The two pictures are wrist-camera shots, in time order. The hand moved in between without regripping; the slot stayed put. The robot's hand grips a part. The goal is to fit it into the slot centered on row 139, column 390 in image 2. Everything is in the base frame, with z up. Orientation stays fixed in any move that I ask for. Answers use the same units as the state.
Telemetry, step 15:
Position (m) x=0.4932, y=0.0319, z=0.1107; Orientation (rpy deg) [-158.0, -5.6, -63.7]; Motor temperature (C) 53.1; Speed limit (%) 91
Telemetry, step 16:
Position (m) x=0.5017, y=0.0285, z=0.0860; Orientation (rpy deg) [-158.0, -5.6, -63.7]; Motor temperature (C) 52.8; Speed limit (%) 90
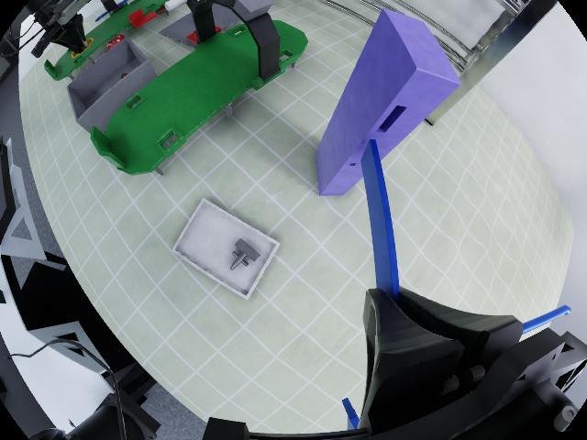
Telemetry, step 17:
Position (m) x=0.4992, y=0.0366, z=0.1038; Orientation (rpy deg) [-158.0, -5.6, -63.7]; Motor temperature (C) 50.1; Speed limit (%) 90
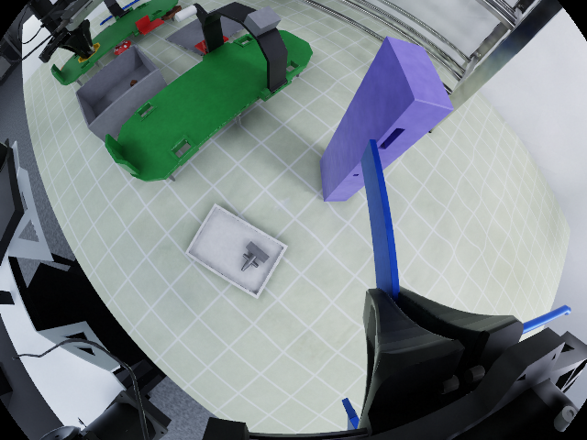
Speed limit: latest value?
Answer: 90%
